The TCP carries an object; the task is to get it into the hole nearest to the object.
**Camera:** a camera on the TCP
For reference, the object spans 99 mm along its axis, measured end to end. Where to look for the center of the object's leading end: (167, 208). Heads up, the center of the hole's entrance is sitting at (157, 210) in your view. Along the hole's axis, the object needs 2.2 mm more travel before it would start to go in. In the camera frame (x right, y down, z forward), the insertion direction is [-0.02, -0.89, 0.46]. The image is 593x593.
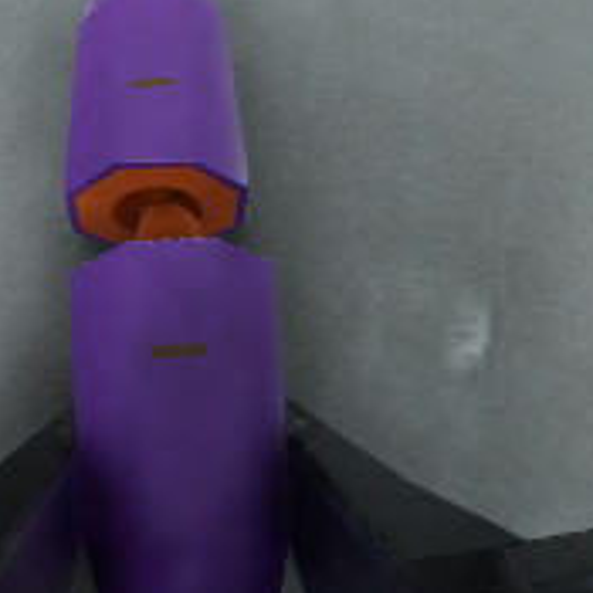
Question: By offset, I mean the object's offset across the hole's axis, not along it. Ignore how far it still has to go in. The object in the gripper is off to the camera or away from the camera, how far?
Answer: To the camera, 4.5 mm.
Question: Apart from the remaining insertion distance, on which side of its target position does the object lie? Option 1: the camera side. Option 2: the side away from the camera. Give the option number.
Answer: 1
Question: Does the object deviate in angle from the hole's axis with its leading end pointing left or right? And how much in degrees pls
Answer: 1° left
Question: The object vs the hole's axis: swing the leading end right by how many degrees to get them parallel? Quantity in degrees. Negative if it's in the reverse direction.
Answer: 1
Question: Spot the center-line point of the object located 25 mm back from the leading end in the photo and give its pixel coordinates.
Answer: (174, 337)
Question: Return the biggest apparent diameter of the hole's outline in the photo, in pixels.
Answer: 87
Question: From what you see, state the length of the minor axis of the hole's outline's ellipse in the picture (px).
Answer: 43
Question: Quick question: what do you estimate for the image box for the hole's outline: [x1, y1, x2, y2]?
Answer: [113, 188, 200, 231]
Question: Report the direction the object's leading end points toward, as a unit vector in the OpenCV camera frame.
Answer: [-0.04, -0.88, 0.47]
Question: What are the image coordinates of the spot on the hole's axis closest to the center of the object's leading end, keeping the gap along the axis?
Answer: (157, 220)
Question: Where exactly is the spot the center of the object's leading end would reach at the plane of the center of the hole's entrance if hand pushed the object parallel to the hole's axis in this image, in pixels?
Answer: (166, 198)
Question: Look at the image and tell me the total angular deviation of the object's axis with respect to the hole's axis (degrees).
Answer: 1
